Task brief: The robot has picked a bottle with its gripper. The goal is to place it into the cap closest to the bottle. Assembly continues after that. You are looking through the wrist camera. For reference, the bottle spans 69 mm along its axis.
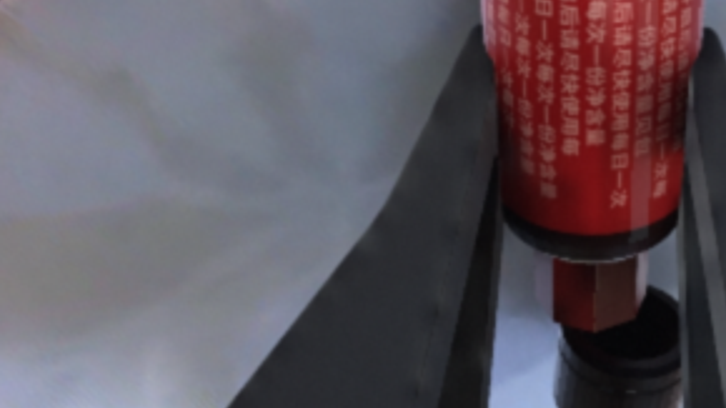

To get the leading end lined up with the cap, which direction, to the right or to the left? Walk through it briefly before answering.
Leading end at (590, 293), cap at (630, 322)
Gap along the axis ≈ 6.3 mm
Pushed straight in, it lands at (585, 326)
Its miss has a component of 43.4 px to the left
Scale that way ≈ 6.99 px/mm
Offset = 43.4 / 6.99 = 6.2 mm
Final answer: right
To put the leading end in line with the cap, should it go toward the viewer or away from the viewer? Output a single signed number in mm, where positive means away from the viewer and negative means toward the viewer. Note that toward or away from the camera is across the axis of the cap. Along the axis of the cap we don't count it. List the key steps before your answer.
Leading end at (590, 293), cap at (630, 322)
Gap along the axis ≈ 6.3 mm
Pushed straight in, it lands at (585, 326)
Its miss has a component of 12.2 px toward the viewer
Scale that way ≈ 4.83 px/mm
Offset = 12.2 / 4.83 = 2.5 mm
Final answer: 2.5
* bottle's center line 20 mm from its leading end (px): (591, 175)
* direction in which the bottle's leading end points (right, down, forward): [0.01, 0.79, 0.62]
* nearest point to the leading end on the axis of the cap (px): (636, 290)
